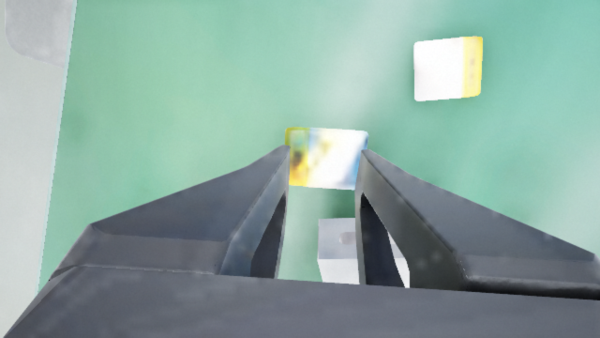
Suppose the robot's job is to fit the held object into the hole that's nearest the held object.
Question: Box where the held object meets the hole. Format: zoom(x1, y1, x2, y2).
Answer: zoom(210, 50, 480, 320)
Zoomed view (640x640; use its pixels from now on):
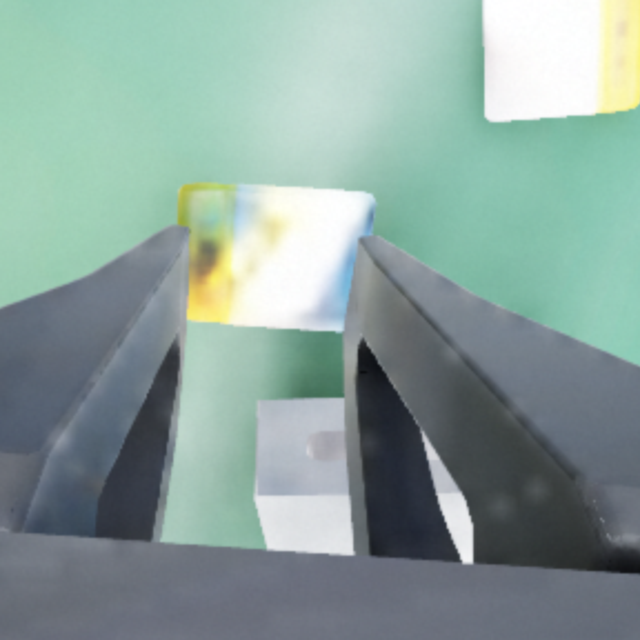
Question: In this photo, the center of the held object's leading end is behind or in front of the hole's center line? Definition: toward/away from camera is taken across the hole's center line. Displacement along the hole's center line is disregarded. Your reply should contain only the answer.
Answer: Behind
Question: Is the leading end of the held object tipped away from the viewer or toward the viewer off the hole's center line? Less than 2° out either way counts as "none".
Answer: Toward
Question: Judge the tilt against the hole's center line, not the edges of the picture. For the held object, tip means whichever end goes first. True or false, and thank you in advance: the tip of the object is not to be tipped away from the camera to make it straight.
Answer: False
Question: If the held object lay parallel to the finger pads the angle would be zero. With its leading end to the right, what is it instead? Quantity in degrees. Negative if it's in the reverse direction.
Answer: 0
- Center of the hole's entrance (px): (387, 444)
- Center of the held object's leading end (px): (264, 323)
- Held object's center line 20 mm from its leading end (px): (275, 202)
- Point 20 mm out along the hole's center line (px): (386, 377)
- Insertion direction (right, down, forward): [0.15, 0.60, 0.78]
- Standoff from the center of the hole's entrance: 33.7 mm
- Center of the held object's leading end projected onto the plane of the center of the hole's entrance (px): (286, 442)
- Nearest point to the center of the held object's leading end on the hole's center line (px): (385, 322)
